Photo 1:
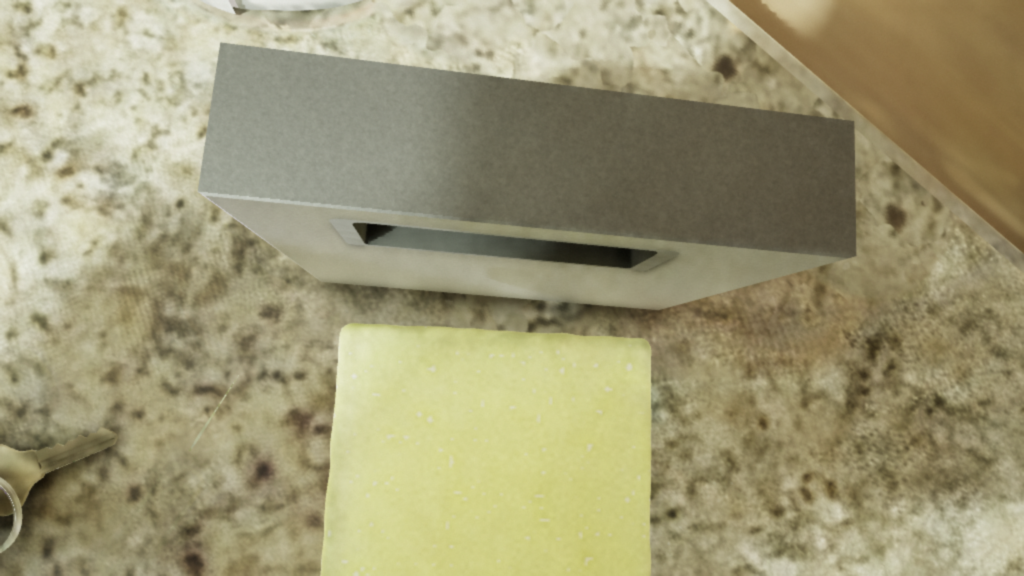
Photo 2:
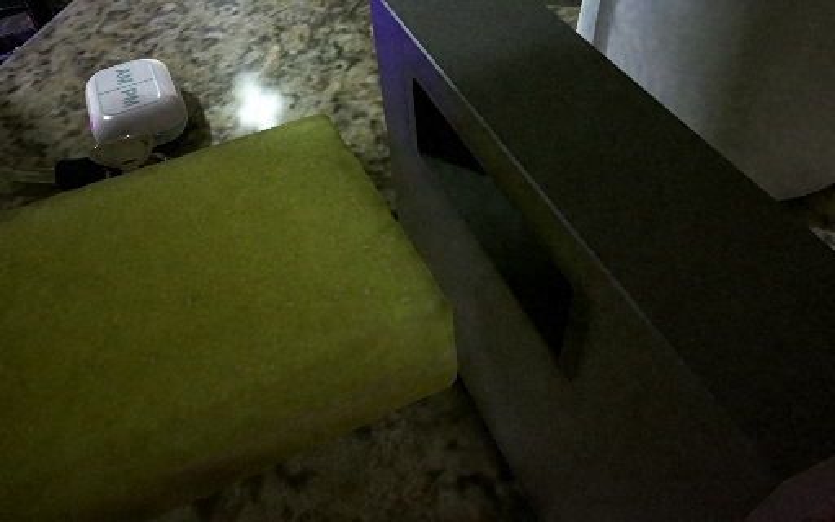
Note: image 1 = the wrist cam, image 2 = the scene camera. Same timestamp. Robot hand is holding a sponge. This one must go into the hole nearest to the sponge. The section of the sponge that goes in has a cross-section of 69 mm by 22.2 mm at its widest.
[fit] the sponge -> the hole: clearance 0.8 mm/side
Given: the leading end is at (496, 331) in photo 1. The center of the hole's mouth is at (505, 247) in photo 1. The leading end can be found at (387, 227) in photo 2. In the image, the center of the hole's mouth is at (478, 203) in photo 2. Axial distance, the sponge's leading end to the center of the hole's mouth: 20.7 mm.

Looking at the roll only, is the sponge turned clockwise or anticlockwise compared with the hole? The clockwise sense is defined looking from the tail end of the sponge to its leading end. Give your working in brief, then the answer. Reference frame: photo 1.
Across its leading end, its midline runs from (351, 325) to (639, 337)
Matched to the hole, that would run from (349, 324) to (635, 338)
So it's rolled about 5° anticlockwise
Answer: Anticlockwise
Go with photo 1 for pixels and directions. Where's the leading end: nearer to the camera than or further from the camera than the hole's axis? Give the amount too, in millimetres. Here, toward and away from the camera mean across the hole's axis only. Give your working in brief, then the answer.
Photo 1: leading end at (496, 331), hole at (505, 247)
Photo 2: leading end at (387, 227), hole at (478, 203)
Let g be the gap along the axis, d the offset away from photo 1's camera, and s the offset to the right in photo 1
s ≈ -0.7 mm
In photo 1 it looks 19.9 mm out along the axis: 0.98 g + 0.21 d = 19.9
In photo 2 it looks -1.8 mm across the axis (down is positive): 0.73 d + 0.68 s = -1.8
Solving: g = 20.7 mm, d = -1.8 mm
Answer: 1.8 mm nearer
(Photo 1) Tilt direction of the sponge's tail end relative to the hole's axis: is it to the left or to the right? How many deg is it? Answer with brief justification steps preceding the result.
Leading end at (496, 331)
50 mm back along its center line: (487, 555)
If it were straight, that would be at (480, 554)
The difference has a component of 7.0 px to the right
At about 4.48 px/mm, that's 7.0 / 4.48 = 1.6 mm
Its tail end leans asin(1.6 / 50) = 2° that way, so its leading end points to the left
Answer: 2 deg right
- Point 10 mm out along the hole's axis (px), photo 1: (502, 288)
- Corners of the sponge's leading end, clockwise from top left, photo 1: (339, 321), (651, 333), (628, 340), (362, 329)
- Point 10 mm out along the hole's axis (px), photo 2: (436, 219)
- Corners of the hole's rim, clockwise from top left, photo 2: (411, 74), (574, 287), (559, 360), (418, 151)
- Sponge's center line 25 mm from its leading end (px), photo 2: (271, 270)
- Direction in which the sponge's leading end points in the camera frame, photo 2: [0.91, -0.35, 0.23]
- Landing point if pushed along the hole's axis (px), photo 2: (476, 195)
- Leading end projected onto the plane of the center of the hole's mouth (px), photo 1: (502, 245)
